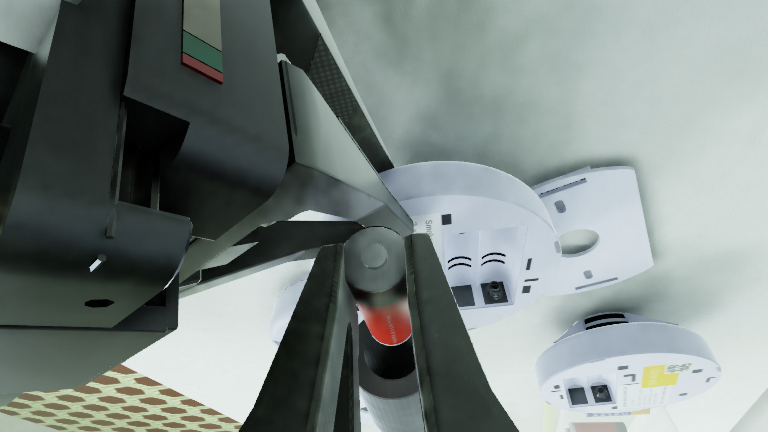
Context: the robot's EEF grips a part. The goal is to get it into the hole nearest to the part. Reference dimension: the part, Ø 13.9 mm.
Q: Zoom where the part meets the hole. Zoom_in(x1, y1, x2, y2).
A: zoom_in(300, 190, 540, 430)
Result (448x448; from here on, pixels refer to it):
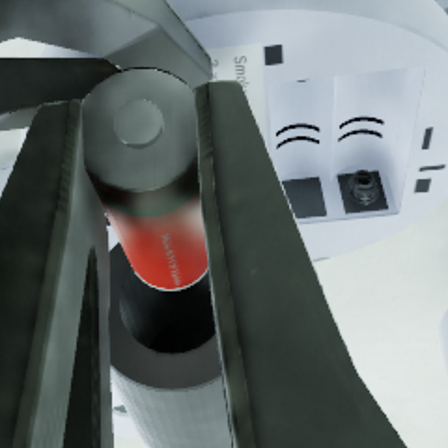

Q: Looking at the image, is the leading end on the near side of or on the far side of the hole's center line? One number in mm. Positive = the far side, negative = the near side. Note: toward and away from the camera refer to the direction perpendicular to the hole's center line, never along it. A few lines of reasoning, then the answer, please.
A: Leading end at (171, 246), hole at (173, 298)
Gap along the axis ≈ 8.4 mm
Pushed straight in, it lands at (176, 270)
Its miss has a component of 26.0 px to the far side
Scale that way ≈ 5.67 px/mm
Offset = 26.0 / 5.67 = 4.6 mm
=> 4.6

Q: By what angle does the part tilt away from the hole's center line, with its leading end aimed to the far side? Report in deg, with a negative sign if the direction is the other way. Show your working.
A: If it were straight, the part would be seen about 28° from end-on
It's seen about 15° from end-on
Its rear end leans 28 - 15 = 13° to the near side, so its leading end points to the far side
=> 13
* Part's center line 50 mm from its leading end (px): (138, 121)
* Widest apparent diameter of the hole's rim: 111 px
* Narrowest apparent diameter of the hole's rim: 105 px
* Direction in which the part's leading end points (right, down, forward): [0.08, 0.48, 0.87]
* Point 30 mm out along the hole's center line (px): (149, 202)
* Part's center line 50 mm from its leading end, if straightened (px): (120, 31)
